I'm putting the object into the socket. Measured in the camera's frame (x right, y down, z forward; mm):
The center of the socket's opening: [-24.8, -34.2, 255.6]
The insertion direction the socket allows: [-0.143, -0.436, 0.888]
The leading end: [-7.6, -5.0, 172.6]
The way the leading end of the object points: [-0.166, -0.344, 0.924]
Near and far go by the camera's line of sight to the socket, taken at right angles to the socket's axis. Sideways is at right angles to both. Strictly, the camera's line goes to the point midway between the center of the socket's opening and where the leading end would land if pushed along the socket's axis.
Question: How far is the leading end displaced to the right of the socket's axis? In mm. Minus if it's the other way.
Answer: +6.2
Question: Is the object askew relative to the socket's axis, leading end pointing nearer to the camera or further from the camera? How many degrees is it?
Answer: 5° further
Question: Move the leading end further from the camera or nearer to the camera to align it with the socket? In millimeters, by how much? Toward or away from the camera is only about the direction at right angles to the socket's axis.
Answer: 9.4 mm further
